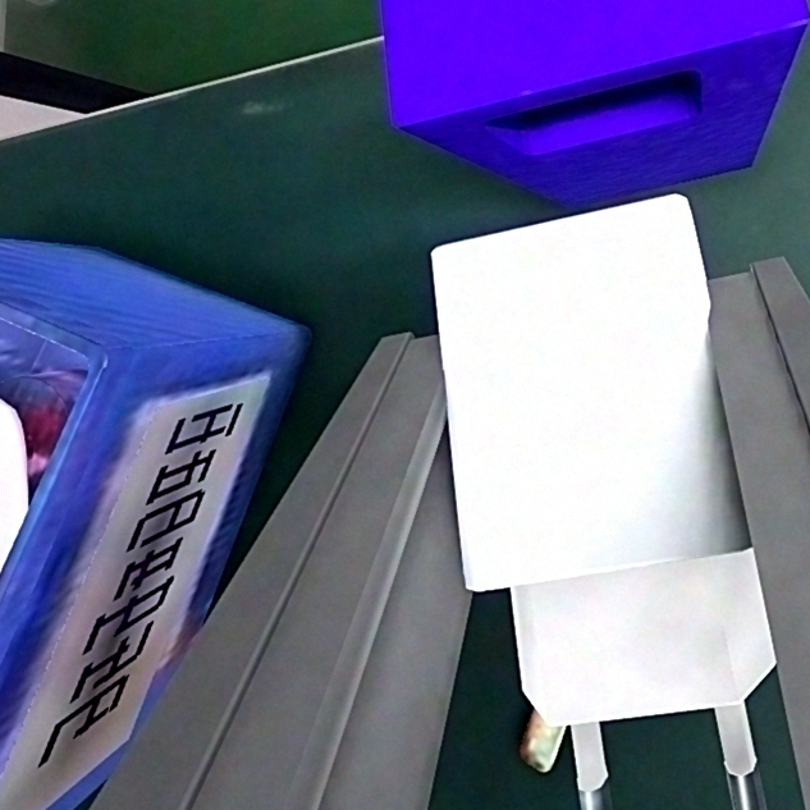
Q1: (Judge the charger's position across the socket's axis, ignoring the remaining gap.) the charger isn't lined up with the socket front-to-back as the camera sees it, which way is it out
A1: forward, toward the camera
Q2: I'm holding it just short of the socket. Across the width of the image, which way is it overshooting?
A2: To the left.
